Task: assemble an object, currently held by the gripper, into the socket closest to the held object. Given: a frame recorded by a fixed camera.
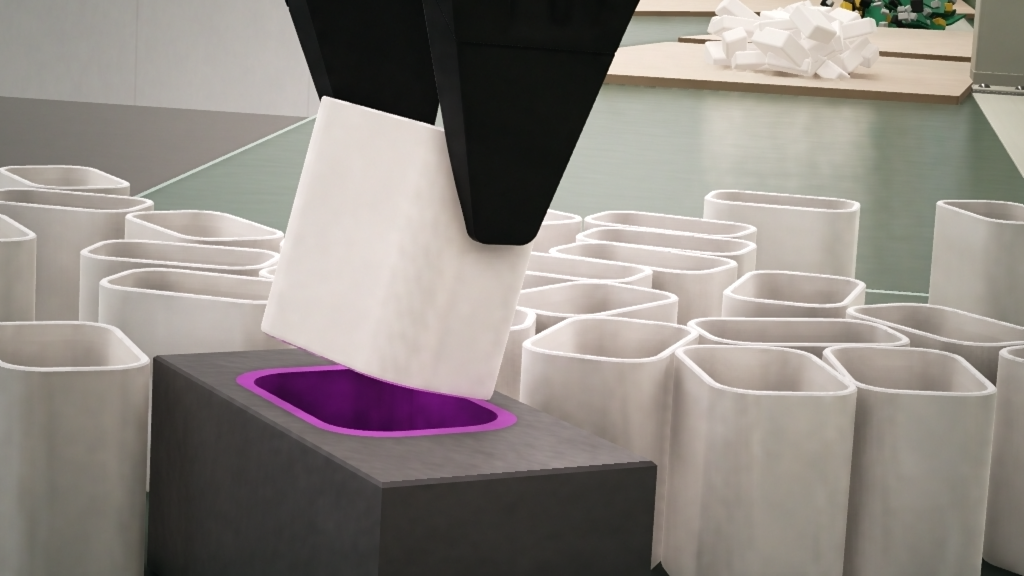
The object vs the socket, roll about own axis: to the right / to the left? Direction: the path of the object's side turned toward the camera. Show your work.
Across its lower end, its midline runs from [311, 354] to [433, 376]
Matched to the socket, that would run from [302, 350] to [442, 380]
So it's rolled about 12° to the right
Final answer: right

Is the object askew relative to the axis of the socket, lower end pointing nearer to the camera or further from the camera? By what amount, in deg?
nearer, 6°

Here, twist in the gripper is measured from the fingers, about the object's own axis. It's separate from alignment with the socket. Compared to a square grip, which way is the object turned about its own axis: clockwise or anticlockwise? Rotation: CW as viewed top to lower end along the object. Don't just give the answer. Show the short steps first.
Across its lower end, its midline runs from [311, 354] to [433, 376]
Square in the fingers, that would run from [302, 350] to [443, 380]
So it's rolled about 13° anticlockwise
Final answer: anticlockwise

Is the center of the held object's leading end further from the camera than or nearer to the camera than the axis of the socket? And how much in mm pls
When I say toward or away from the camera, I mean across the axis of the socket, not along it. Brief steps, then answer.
Lower end at [373, 365], socket at [373, 398]
Gap along the axis ≈ 5.7 mm
Pushed straight in, it lands at [372, 398]
Its miss has a component of 0.2 px nearer to the camera
Scale that way ≈ 1.27 px/mm
Offset = 0.2 / 1.27 = 0.2 mm
Final answer: nearer, 0.2 mm

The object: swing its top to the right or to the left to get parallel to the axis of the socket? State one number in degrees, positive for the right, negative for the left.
-12
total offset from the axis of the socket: 0.2 mm
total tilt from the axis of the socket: 14°
